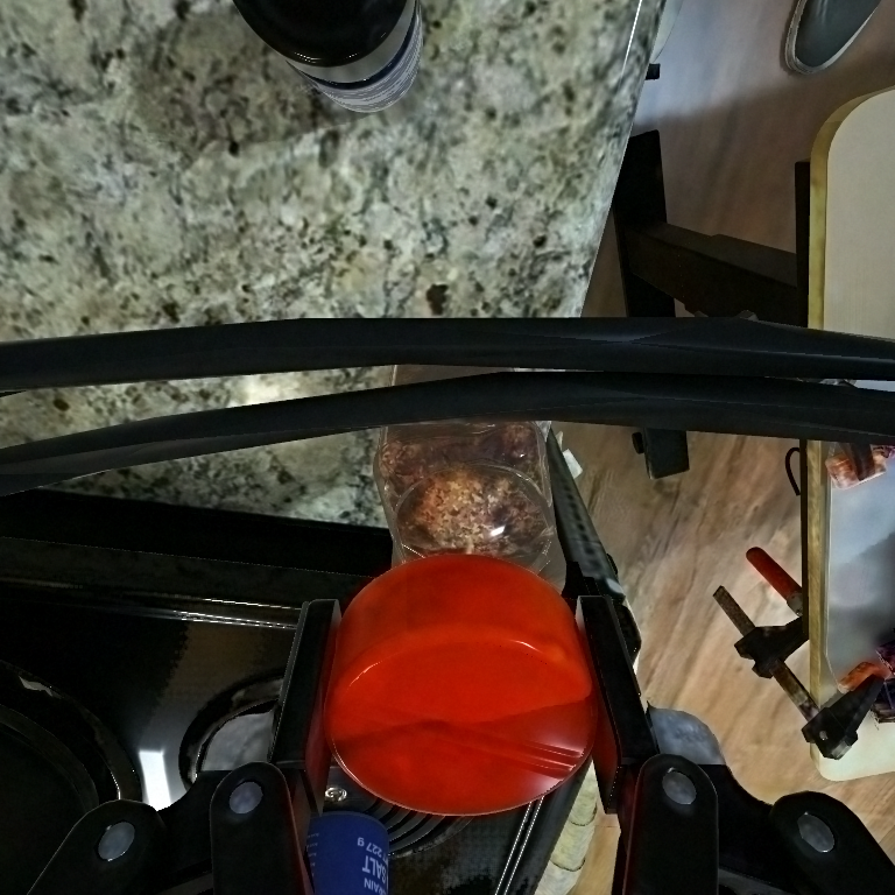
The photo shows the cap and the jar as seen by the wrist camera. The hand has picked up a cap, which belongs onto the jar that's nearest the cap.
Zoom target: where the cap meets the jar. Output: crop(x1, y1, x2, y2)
crop(230, 370, 690, 830)
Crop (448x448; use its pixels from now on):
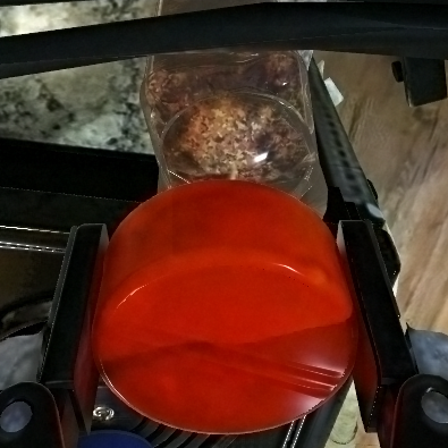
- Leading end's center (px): (222, 273)
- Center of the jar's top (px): (242, 204)
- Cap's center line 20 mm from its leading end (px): (225, 348)
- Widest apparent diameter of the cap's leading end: 236 px
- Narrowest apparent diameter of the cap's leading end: 174 px
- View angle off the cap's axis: 47°
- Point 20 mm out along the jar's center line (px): (247, 254)
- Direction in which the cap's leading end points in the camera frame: [-0.01, -0.45, 0.89]
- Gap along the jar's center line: 31 mm
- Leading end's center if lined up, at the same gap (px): (251, 288)
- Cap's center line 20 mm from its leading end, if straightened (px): (226, 348)
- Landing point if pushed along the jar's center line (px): (218, 190)

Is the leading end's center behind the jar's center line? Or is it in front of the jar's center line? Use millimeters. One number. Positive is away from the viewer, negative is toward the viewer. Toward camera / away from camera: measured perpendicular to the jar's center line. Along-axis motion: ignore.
-6

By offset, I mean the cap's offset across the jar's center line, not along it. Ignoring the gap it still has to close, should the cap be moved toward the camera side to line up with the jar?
No

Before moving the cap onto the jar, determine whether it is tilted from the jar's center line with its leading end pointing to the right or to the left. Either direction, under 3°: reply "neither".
neither

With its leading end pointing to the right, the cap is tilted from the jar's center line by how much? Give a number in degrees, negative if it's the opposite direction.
1
